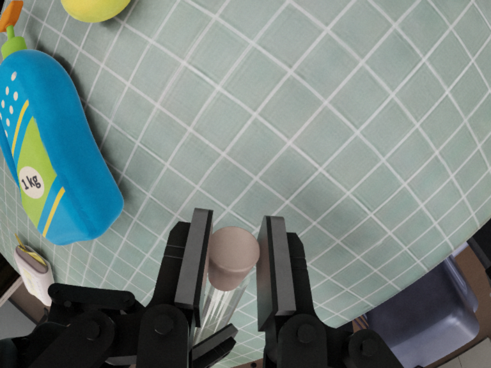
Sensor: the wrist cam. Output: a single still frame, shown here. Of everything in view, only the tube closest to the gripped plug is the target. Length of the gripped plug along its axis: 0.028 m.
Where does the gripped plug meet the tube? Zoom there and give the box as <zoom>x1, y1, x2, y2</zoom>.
<zoom>170, 200, 290, 320</zoom>
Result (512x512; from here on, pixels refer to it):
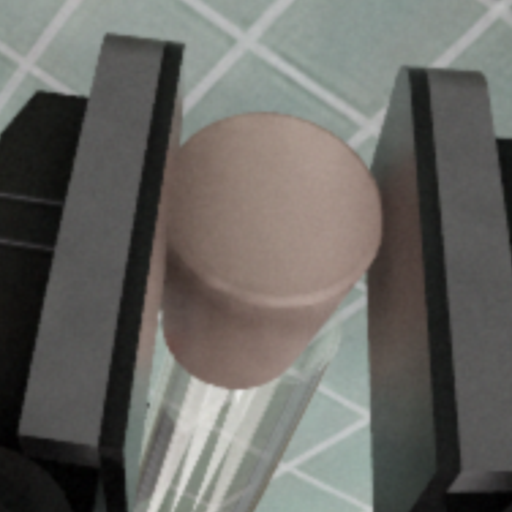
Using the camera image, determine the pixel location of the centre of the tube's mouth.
[263, 311]
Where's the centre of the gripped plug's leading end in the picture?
[232, 325]
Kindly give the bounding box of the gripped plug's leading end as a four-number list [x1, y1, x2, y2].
[160, 261, 303, 392]
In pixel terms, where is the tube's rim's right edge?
[332, 336]
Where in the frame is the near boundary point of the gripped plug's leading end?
[208, 387]
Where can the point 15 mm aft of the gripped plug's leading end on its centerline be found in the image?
[253, 265]
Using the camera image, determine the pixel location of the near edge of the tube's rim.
[243, 365]
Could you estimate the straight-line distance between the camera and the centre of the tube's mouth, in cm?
12.5 cm
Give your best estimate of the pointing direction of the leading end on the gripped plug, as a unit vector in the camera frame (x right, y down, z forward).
[-0.20, 0.69, 0.69]
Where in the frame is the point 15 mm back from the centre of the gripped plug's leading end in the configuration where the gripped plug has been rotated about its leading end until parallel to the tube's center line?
[265, 236]
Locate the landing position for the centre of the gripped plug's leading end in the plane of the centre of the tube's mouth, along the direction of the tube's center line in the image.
[223, 350]
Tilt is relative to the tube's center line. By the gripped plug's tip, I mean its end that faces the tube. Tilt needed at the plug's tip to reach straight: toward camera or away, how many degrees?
Toward, 14°
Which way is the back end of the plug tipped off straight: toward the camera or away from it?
The back end is tipped toward the camera.
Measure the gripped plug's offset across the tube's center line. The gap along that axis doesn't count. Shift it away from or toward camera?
Away
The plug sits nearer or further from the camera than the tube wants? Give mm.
Nearer, 7.4 mm.
